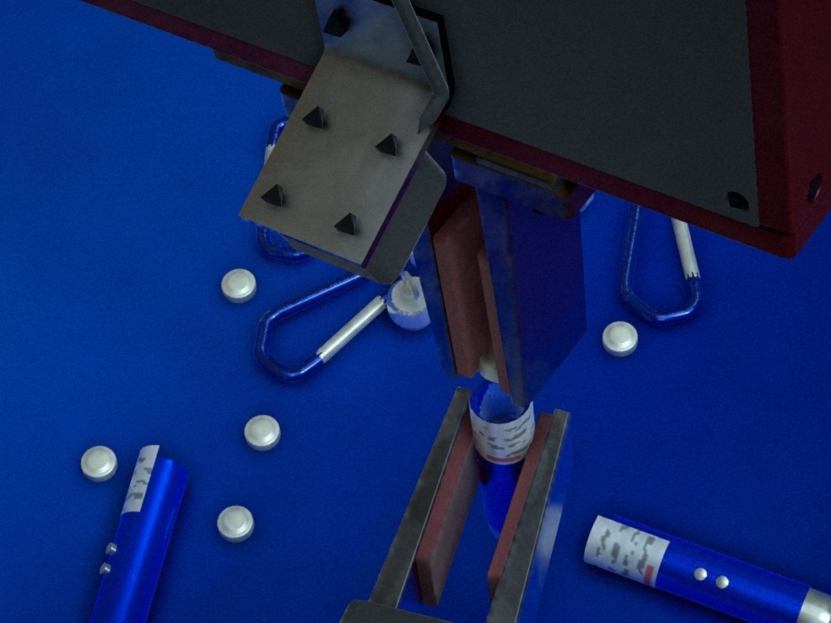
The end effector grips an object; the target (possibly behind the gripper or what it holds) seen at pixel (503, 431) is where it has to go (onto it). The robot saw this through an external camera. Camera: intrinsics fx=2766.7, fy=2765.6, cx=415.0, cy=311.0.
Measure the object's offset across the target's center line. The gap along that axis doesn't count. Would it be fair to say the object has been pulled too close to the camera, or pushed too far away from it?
pulled

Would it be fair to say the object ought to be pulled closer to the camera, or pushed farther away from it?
pushed

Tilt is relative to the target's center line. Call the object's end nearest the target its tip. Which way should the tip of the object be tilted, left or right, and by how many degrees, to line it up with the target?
Right, 6 degrees

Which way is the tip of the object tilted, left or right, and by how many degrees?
Left, 6 degrees

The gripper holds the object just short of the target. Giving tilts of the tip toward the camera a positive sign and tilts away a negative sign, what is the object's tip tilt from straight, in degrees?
+24°
